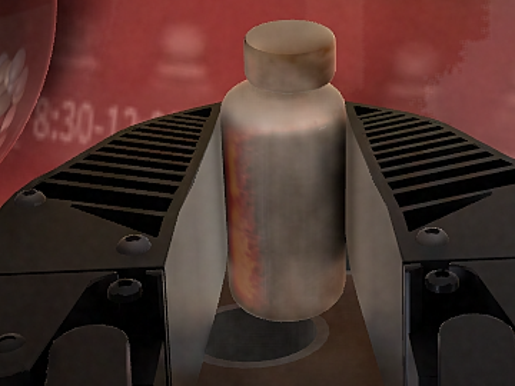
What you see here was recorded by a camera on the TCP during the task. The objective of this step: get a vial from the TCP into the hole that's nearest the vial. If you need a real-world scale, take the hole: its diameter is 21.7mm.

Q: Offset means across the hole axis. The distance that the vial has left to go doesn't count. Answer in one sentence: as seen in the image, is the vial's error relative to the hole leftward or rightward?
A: Its error is rightward.
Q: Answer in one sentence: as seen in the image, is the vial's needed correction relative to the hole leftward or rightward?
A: Its needed correction is leftward.
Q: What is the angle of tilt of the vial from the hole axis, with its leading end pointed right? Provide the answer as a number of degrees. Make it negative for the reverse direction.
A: 0.4
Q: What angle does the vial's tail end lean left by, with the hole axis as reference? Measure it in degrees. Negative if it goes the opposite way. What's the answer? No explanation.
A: 0.4
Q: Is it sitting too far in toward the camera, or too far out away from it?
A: Too far out away from it
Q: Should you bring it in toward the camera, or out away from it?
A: In toward the camera
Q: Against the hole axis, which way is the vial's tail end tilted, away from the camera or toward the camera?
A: toward
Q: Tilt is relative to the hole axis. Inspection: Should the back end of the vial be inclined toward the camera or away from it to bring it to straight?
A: The back end should be inclined 14.4° away from the camera.
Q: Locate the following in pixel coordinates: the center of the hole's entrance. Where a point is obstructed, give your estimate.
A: (254, 332)
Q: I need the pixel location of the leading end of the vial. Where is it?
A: (287, 288)
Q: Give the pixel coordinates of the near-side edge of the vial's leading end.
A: (289, 326)
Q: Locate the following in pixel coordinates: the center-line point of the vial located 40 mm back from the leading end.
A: (283, 85)
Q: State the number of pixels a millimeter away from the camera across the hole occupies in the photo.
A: 2.5
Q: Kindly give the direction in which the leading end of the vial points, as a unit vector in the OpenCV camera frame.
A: [0.00, 0.93, 0.37]
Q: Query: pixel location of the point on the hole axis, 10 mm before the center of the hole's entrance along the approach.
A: (253, 276)
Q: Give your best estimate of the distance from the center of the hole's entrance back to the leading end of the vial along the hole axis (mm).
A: 5.6 mm
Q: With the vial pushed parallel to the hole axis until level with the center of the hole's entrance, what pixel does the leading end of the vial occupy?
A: (288, 318)
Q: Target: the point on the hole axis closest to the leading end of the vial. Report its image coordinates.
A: (253, 301)
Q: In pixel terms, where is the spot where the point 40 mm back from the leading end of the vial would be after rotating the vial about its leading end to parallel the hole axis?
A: (283, 67)
